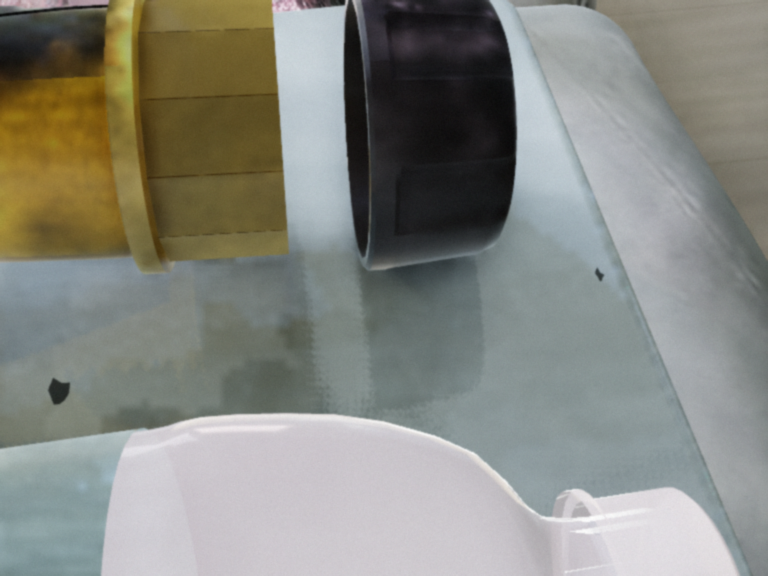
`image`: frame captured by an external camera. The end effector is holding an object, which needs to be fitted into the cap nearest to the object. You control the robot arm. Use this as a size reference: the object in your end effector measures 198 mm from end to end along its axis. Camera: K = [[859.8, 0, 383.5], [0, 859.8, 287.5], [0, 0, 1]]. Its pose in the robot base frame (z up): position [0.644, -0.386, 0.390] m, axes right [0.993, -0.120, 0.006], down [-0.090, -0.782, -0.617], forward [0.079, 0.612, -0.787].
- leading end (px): (280, 128)
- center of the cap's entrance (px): (355, 132)
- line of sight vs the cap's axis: 85 degrees
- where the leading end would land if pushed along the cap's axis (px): (356, 124)

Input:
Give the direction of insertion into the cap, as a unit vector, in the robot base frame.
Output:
[1.00, 0.00, -0.04]

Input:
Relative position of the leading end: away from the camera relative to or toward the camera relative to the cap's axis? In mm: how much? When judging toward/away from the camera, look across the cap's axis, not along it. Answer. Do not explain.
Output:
toward, 2 mm

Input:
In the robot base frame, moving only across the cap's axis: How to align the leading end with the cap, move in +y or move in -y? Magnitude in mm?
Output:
+y, 1 mm

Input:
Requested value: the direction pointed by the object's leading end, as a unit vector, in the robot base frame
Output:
[1.00, 0.00, -0.04]

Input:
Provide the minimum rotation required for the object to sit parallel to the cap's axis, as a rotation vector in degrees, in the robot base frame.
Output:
[0, 0, 0]
